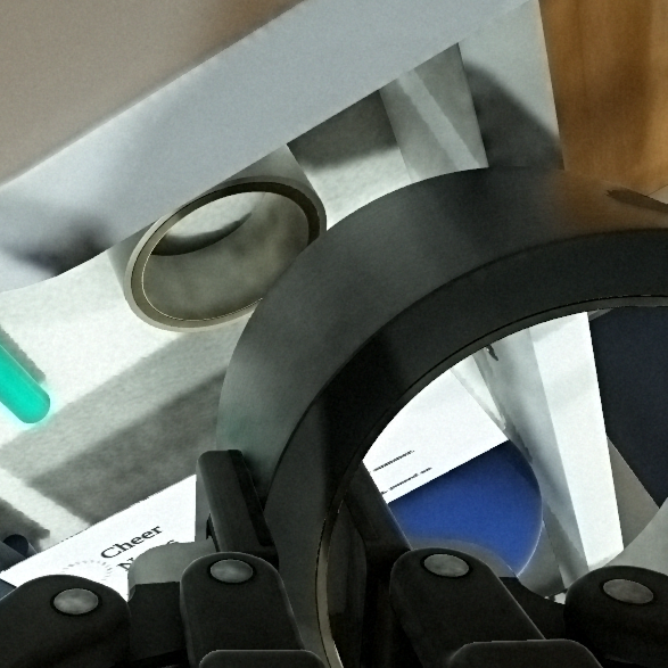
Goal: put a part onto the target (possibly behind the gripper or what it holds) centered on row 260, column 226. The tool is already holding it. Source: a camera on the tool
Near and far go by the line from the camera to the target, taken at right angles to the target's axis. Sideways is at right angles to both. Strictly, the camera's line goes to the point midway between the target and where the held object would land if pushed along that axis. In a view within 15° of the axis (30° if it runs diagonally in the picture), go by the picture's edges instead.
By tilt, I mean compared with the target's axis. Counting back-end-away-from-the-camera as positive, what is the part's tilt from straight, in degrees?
-36 degrees
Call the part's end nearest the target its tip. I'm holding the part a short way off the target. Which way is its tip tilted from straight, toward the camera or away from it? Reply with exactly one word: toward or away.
away
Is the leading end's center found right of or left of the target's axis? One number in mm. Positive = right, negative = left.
+26.8
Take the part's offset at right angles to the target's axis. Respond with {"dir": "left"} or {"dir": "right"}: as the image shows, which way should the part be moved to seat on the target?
{"dir": "left"}
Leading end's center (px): (481, 429)
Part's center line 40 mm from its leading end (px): (574, 538)
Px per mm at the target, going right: 4.5
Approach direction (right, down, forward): [-0.29, -0.75, 0.59]
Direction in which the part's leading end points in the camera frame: [0.00, -0.34, 0.94]
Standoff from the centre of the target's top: 63.0 mm
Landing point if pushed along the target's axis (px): (335, 199)
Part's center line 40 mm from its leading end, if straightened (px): (607, 626)
